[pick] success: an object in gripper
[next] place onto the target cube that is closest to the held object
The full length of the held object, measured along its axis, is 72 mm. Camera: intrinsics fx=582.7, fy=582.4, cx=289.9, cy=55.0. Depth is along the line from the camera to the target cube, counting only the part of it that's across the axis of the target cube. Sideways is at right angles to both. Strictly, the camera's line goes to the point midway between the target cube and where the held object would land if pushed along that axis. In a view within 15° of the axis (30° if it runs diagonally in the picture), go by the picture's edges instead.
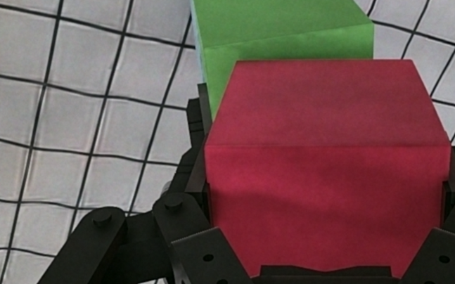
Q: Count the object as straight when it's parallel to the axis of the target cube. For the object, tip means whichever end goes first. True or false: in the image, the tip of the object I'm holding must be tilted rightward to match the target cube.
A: False
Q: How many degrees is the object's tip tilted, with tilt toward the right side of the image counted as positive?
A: 11°
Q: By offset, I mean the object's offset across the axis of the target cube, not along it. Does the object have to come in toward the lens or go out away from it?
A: in
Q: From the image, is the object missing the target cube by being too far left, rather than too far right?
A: No
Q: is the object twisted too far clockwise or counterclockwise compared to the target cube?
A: clockwise
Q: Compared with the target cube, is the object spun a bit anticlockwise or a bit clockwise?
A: clockwise
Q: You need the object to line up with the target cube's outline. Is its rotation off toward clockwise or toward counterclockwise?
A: It's off toward clockwise.
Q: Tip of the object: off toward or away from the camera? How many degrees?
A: Away, 14°
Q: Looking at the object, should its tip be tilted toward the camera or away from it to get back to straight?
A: toward
